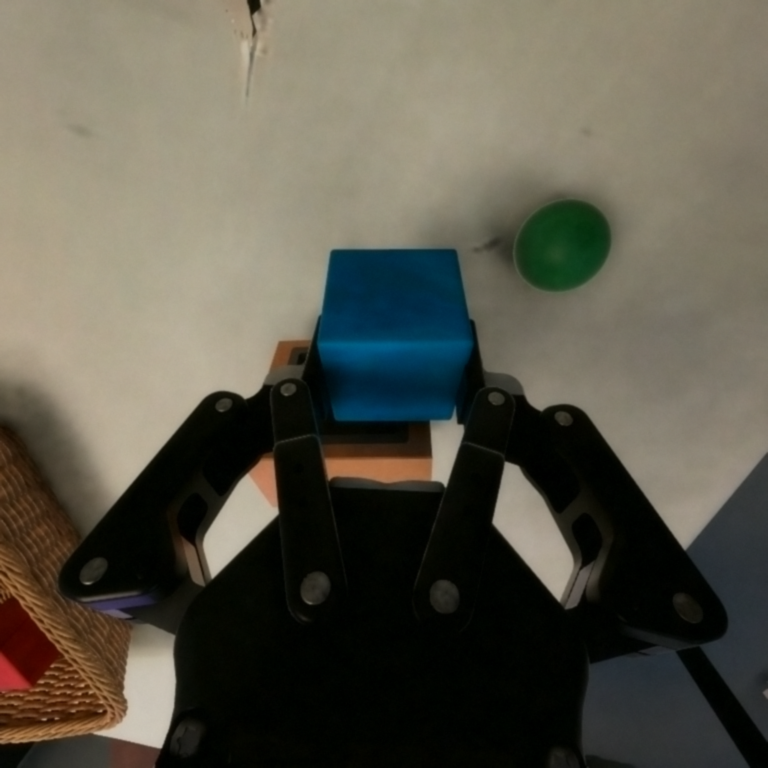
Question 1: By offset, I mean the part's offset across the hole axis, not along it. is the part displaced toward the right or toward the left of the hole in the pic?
toward the right
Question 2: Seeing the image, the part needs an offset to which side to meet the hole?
The left
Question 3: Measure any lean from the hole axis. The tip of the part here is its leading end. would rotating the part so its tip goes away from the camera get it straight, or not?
no
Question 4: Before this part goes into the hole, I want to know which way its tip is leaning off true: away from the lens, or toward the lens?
Away from the lens
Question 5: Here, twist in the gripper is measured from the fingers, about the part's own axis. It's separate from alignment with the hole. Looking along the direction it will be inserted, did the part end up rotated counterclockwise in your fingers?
Yes
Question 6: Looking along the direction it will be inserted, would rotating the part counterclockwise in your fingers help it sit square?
No
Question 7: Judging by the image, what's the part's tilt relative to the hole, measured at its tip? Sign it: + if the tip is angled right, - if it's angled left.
-3°
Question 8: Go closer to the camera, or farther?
Farther.
